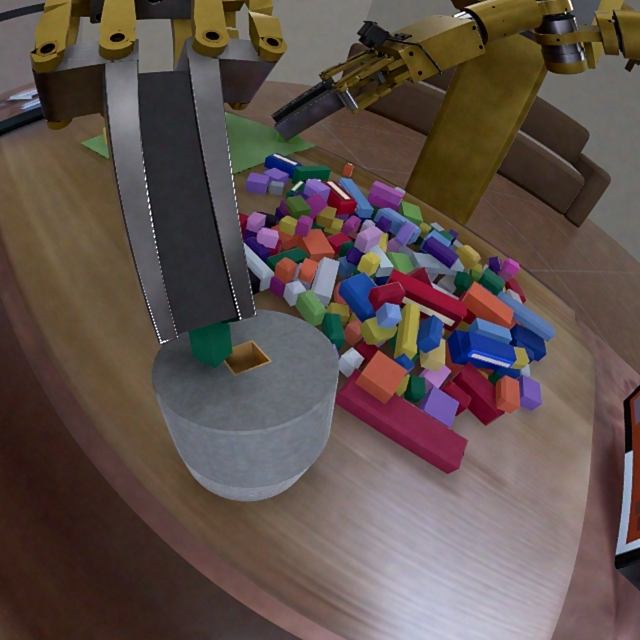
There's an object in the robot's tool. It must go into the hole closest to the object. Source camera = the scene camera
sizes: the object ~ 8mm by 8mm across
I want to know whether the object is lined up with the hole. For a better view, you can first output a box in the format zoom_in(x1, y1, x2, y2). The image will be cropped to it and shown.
zoom_in(170, 250, 340, 420)
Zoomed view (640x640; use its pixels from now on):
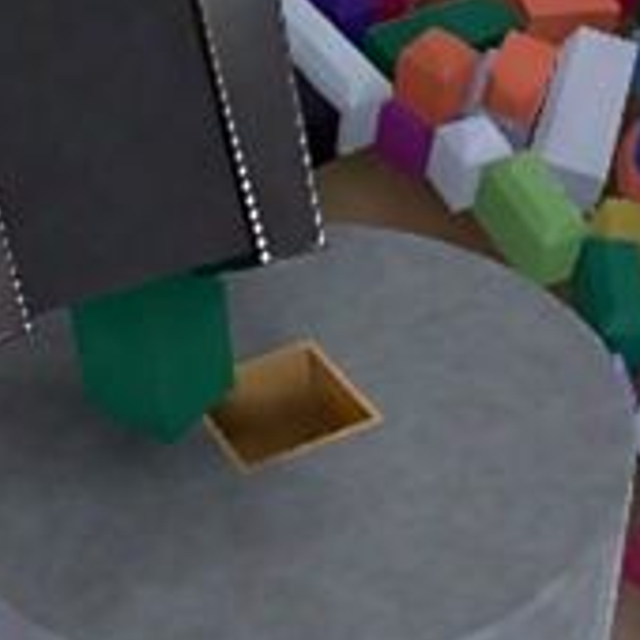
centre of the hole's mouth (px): [278, 402]
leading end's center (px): [163, 397]
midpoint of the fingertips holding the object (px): [104, 257]
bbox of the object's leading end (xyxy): [89, 353, 236, 446]
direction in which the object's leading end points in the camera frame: [-0.06, 0.84, 0.54]
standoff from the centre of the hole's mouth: 2 mm
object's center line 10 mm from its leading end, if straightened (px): [146, 285]

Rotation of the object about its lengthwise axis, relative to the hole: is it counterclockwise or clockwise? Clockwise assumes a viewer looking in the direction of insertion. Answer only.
counterclockwise

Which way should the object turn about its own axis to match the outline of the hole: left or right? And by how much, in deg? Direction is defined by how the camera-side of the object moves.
28 deg left

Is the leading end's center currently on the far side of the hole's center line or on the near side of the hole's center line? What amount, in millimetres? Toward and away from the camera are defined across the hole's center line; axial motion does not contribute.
1 mm to the near side
